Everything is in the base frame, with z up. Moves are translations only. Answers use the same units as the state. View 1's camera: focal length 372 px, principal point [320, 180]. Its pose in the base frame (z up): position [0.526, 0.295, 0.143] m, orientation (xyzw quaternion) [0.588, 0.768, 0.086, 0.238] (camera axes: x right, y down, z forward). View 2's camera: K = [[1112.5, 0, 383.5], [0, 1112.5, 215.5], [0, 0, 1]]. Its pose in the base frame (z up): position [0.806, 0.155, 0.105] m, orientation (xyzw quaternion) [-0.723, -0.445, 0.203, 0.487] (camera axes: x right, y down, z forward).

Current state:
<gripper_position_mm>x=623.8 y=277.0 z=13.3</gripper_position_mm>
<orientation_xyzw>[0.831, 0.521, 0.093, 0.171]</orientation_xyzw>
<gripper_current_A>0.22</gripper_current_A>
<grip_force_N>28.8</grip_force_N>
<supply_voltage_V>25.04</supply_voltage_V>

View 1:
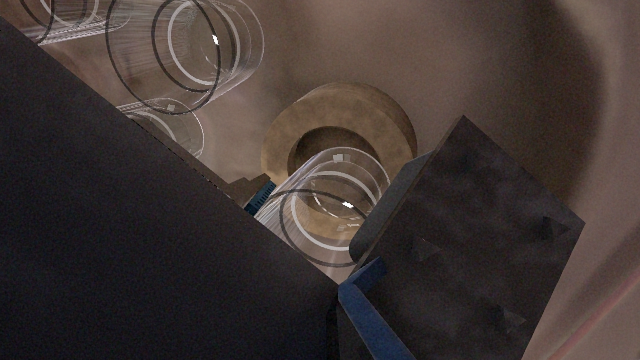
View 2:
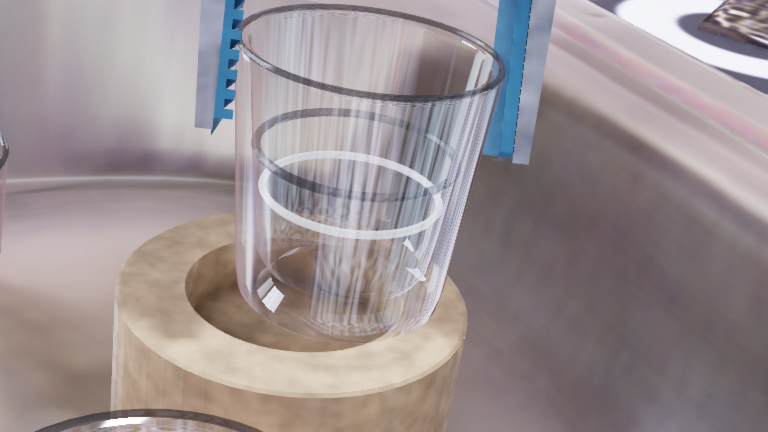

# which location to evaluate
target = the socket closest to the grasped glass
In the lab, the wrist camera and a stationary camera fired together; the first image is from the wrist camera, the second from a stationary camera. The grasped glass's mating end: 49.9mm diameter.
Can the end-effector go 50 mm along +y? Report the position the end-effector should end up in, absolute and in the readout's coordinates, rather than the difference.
x=623.8 y=327.0 z=13.3
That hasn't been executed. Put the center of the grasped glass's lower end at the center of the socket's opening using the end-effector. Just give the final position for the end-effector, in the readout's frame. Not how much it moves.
x=618.5 y=268.7 z=11.9
